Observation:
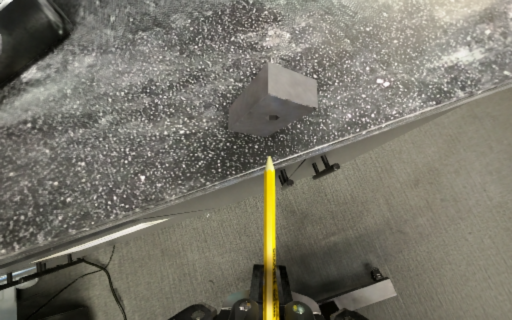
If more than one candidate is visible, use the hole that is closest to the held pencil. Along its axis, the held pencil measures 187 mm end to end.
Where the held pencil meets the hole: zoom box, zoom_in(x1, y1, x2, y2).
zoom_in(200, 70, 330, 200)
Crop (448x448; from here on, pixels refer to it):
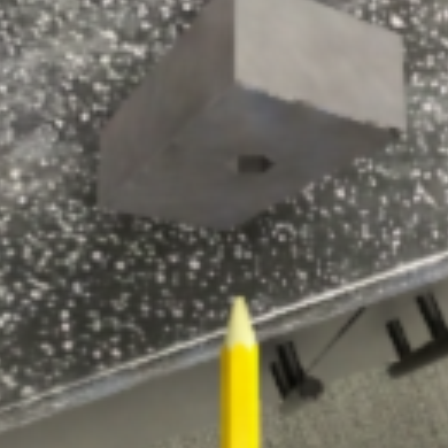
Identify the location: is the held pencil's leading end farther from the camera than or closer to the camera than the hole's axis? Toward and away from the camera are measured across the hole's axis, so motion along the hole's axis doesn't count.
Closer
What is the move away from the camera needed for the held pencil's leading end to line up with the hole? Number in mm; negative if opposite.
4
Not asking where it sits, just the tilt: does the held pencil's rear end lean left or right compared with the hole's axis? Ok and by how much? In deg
0°
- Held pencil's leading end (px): (239, 295)
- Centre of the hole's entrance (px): (249, 164)
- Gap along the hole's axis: 31 mm
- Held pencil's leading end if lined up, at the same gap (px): (250, 300)
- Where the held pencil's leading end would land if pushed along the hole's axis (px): (239, 157)
